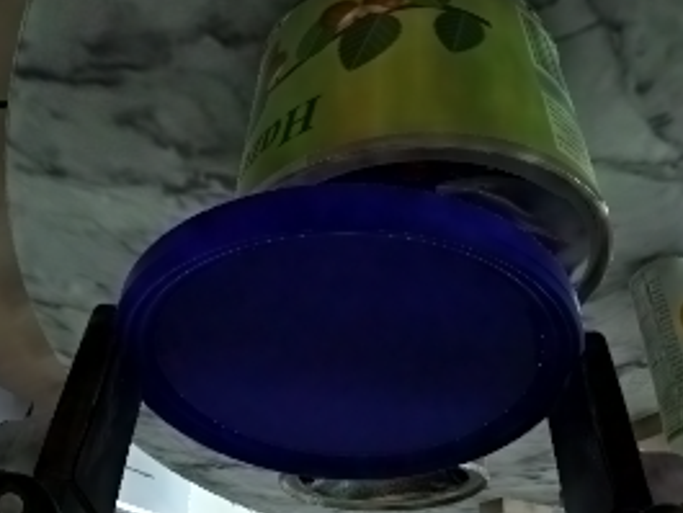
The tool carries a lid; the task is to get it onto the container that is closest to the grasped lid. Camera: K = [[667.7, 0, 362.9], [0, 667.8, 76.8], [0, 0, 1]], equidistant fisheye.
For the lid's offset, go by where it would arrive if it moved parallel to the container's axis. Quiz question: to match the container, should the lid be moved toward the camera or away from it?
Away from it

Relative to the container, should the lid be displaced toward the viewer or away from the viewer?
Away from the viewer

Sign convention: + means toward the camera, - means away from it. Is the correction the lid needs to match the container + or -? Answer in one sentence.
The correction is -.

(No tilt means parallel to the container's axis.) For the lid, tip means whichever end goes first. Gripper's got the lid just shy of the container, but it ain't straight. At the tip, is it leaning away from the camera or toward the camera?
Away

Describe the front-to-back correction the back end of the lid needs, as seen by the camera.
Leaning away from the camera

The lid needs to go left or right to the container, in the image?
Right

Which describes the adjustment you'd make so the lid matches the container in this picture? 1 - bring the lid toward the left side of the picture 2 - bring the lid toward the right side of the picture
2

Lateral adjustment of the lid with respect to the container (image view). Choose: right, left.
Right
